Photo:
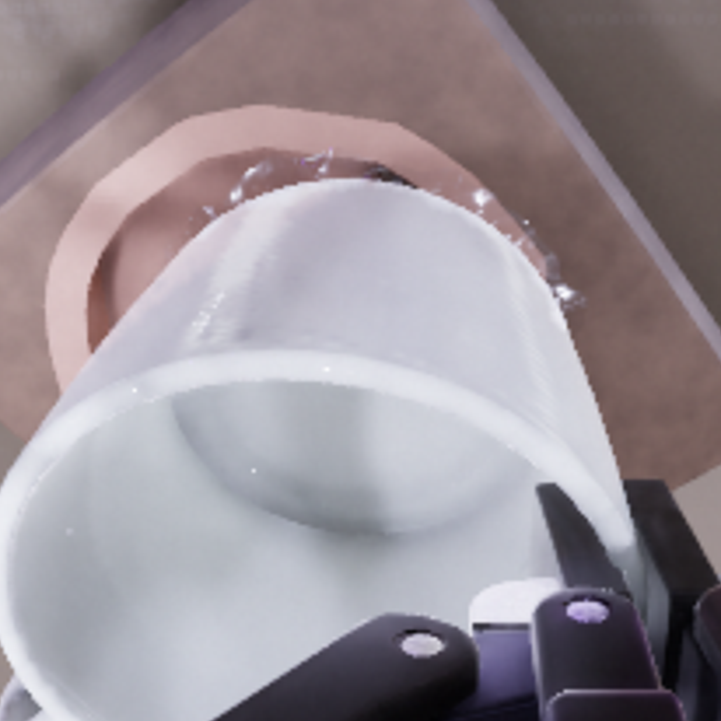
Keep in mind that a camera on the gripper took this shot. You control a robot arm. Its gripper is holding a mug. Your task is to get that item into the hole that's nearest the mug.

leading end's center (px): [361, 360]
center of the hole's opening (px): [294, 344]
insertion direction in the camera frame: [-0.04, -0.64, 0.77]
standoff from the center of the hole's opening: 14 mm
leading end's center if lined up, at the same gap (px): [292, 387]
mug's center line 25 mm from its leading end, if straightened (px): [364, 448]
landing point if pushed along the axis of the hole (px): [359, 318]

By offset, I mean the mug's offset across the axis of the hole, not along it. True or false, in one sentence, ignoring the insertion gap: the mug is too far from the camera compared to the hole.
False, it is not too far from the camera.

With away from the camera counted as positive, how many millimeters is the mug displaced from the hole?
-6 mm

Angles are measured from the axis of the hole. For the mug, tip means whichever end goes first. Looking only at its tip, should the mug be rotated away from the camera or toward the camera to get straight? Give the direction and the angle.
Toward the camera, 2°

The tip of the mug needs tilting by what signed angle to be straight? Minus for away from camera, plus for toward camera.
+2°
